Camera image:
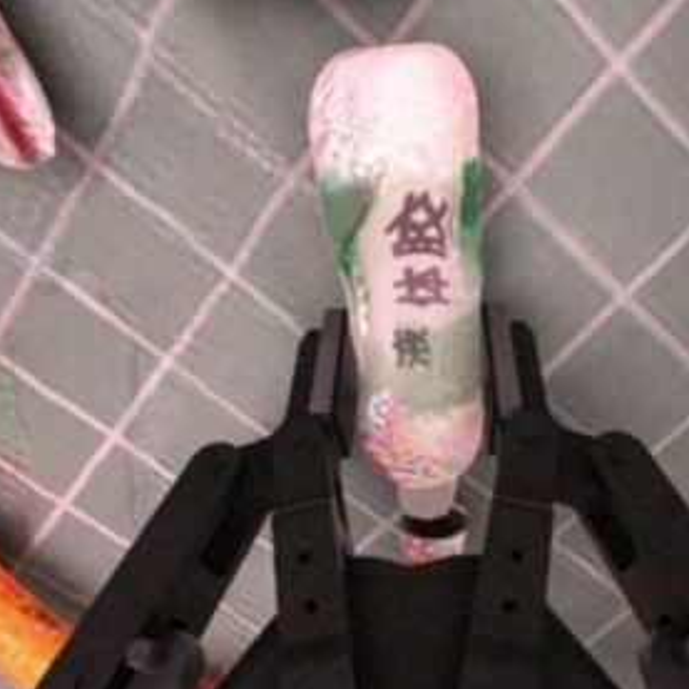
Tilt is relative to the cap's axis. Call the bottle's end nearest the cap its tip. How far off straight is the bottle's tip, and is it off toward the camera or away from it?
4°, away from the camera
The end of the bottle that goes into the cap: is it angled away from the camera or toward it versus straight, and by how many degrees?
Away from the camera, 4°
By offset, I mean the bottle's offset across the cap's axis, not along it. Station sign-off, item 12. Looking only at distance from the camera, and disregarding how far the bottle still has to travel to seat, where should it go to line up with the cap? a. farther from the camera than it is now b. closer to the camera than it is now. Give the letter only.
a
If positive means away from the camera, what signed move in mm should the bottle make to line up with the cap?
+3 mm
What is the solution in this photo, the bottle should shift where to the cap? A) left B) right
B
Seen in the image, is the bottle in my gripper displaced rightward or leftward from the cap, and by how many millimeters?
Leftward, 2 mm
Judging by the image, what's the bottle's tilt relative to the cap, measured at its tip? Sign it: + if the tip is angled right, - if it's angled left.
4°
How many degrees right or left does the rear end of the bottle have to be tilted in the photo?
4° right.
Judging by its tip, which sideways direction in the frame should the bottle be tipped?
Left
